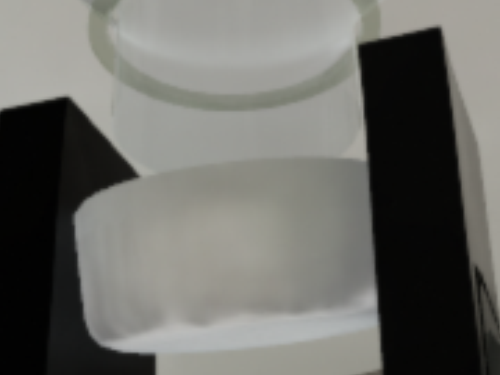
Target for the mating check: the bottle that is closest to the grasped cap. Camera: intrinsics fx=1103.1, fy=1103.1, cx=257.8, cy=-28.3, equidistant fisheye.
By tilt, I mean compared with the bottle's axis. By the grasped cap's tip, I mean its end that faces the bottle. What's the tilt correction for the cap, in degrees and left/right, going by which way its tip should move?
5° right
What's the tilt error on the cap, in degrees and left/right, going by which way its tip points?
5° left
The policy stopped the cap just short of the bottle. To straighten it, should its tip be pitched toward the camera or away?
Its tip should be pitched away from the camera.
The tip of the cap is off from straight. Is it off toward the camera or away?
toward
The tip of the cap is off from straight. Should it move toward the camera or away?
away
